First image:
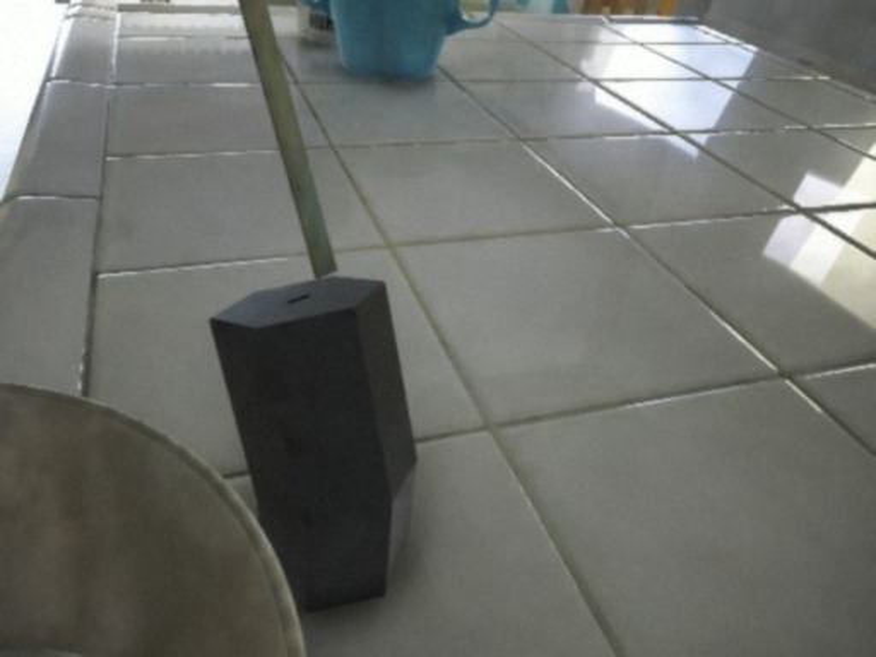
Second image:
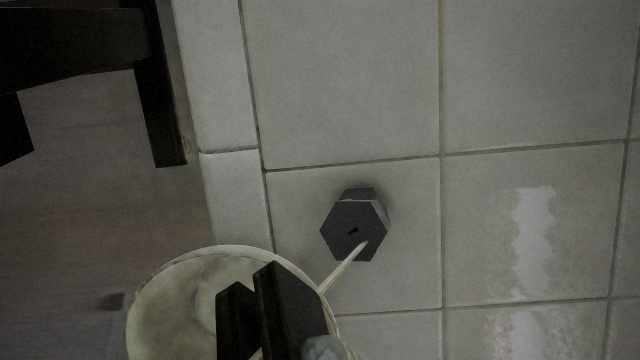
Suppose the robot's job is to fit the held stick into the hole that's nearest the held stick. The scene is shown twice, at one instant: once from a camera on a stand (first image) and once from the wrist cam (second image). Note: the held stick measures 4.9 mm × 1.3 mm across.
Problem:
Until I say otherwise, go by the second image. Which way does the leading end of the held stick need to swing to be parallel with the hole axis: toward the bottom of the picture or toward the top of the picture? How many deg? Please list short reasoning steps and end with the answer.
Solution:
Leading end at (363, 243)
50 mm back along its center line: (344, 264)
If it were straight, that would be at (351, 256)
The difference has a component of 8.1 px toward the bottom of the picture
At about 2.43 px/mm, that's 8.1 / 2.43 = 3.3 mm
Its tail end leans asin(3.3 / 50) = 4° that way, so its leading end points toward the top of the picture
So: Down, 4 deg

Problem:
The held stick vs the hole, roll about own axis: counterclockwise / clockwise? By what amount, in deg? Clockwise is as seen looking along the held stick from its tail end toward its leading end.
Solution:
Clockwise, 1 deg

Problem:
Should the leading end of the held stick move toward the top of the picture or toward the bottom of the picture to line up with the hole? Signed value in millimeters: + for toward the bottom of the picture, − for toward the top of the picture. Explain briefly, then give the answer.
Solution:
Leading end at (363, 243), hole at (352, 231)
Gap along the axis ≈ 5.0 mm
Pushed straight in, it lands at (364, 242)
Its miss has a component of 11.1 px toward the bottom of the picture
Scale that way ≈ 1.92 px/mm
Offset = 11.1 / 1.92 = 5.8 mm
So: -5.8

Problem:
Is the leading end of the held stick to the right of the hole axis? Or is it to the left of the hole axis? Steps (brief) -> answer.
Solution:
Leading end at (363, 243), hole at (352, 231)
Gap along the axis ≈ 5.0 mm
Pushed straight in, it lands at (364, 242)
Its miss has a component of 11.6 px right
Scale that way ≈ 1.92 px/mm
Offset = 11.6 / 1.92 = 6.0 mm
So: Right

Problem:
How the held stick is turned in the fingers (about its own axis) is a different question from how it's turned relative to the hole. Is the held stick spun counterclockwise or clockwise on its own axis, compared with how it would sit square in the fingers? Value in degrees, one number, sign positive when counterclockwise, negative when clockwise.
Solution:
-3

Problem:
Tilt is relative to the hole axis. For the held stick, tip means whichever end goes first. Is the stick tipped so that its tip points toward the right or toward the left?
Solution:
Its tip points toward the right.

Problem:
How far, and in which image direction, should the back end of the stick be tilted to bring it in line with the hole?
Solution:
4° to the right
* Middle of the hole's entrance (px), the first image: (299, 299)
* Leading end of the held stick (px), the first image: (326, 274)
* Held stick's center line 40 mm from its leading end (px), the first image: (268, 58)
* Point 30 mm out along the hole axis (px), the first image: (265, 148)
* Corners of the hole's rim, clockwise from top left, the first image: (284, 302), (307, 294), (312, 295), (290, 303)
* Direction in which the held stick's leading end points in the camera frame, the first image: [0.19, 0.91, 0.38]
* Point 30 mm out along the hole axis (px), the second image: (345, 236)
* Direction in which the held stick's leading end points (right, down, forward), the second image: [0.25, -0.05, 0.97]
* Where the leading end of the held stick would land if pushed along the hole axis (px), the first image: (331, 298)
